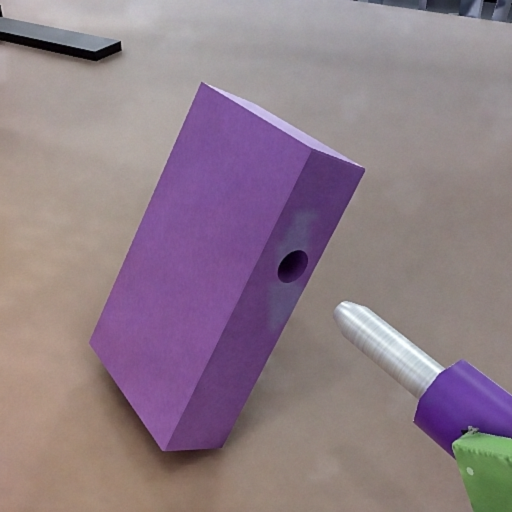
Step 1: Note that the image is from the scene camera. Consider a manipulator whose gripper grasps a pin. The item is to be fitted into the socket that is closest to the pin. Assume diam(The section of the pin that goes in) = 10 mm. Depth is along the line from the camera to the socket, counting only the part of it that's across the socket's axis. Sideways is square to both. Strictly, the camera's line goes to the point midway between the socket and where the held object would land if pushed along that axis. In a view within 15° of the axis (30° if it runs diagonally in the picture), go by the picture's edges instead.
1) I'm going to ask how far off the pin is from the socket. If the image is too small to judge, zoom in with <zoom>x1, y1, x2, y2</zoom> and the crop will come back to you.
<zoom>250, 210, 450, 410</zoom>
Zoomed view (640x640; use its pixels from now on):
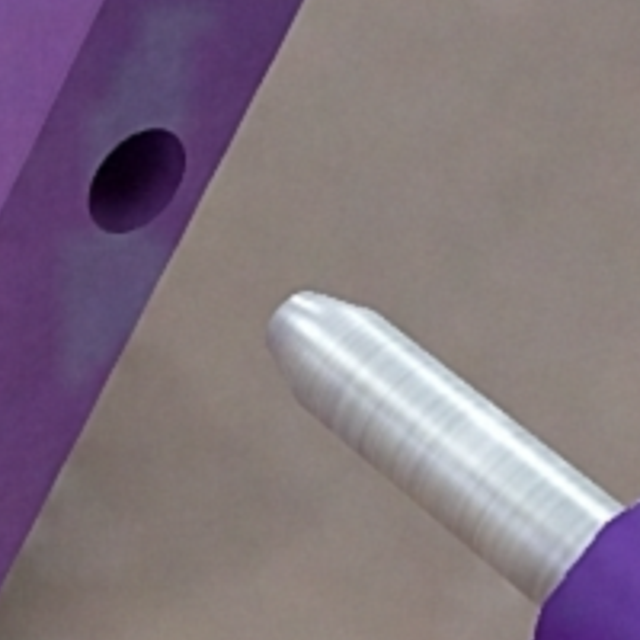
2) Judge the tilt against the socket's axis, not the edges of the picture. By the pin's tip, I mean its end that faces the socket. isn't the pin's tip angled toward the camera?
yes
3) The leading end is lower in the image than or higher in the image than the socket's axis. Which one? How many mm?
lower, 0.8 mm
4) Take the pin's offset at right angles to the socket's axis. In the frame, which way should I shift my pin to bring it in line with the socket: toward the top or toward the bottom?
top
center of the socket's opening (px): (137, 181)
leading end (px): (290, 319)
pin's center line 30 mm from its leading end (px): (553, 534)
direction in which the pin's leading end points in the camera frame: [-0.60, -0.50, 0.63]
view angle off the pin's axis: 59 degrees
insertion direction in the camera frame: [-0.55, -0.47, 0.69]
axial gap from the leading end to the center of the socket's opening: 21.4 mm
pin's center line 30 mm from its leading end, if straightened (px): (541, 528)
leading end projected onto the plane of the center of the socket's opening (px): (142, 196)
